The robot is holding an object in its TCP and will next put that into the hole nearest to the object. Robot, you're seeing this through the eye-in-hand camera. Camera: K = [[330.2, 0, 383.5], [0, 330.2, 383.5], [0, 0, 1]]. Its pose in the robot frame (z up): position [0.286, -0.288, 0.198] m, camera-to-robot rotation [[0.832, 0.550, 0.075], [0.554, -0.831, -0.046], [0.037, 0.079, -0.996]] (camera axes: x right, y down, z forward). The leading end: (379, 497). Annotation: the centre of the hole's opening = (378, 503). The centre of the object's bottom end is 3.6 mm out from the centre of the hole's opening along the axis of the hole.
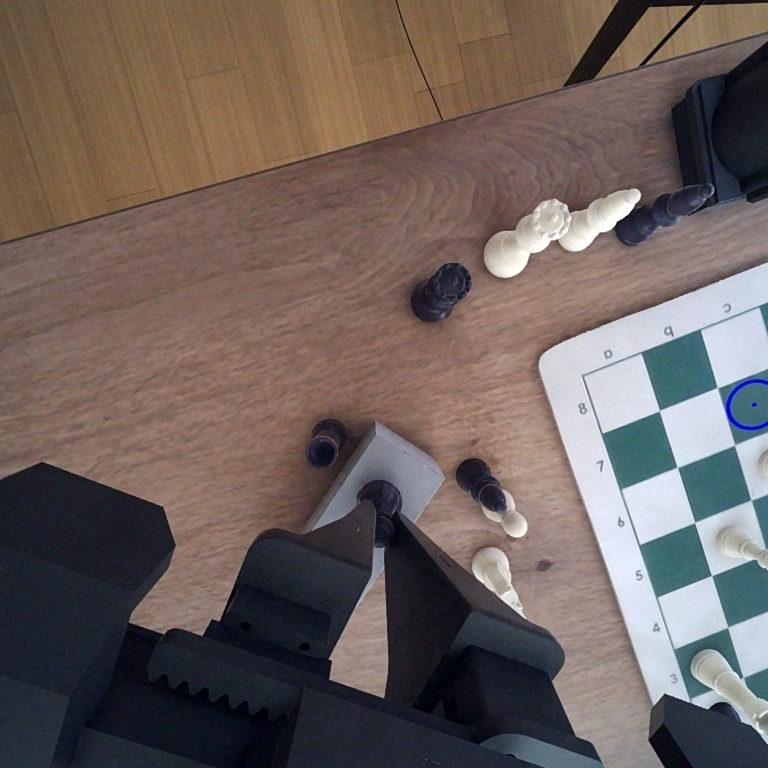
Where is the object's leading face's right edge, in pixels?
(399, 496)
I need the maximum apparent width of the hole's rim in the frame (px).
47 px
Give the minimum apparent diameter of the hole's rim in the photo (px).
45 px
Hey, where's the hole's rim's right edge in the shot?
(402, 501)
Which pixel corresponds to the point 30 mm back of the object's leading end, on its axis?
(379, 539)
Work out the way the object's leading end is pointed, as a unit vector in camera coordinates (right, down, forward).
[-0.02, -0.24, 0.97]
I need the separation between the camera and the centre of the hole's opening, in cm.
18.0 cm
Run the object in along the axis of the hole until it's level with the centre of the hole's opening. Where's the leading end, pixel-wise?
(378, 494)
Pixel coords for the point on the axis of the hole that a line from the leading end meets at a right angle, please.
(379, 506)
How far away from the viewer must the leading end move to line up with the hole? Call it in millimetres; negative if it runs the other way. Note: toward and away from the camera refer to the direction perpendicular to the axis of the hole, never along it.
4.6
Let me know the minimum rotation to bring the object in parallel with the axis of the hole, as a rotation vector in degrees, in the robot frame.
[-8, -4, 0]
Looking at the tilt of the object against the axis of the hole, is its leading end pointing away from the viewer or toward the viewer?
Toward
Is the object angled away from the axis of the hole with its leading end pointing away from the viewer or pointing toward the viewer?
Toward
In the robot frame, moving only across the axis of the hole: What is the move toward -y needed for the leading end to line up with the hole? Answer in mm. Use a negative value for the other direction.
3.9
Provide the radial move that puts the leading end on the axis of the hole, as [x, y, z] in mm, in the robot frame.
[2.6, -3.9, 0.0]
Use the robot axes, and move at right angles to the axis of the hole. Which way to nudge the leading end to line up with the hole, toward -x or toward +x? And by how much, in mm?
+x, 2.6 mm
